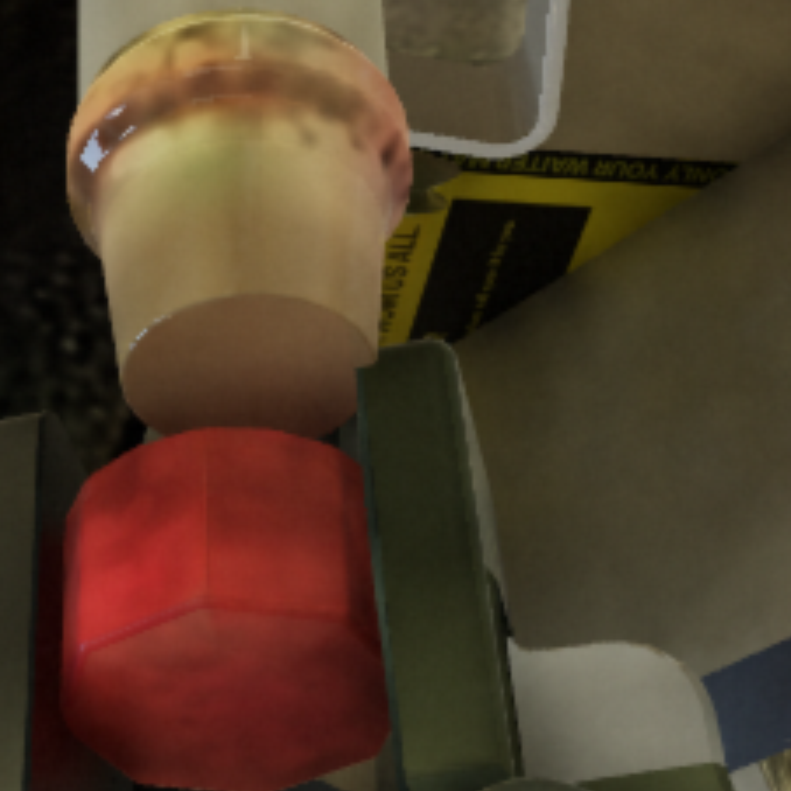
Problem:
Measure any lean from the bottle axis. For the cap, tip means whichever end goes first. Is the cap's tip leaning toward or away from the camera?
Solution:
It's leaning away from the camera.

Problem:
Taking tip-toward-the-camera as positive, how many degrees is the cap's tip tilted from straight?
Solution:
-3 degrees

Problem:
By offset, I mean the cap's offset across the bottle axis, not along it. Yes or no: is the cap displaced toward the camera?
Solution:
No

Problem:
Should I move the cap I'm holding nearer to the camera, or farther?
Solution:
I should move it nearer.

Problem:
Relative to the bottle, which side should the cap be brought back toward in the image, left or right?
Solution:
Right
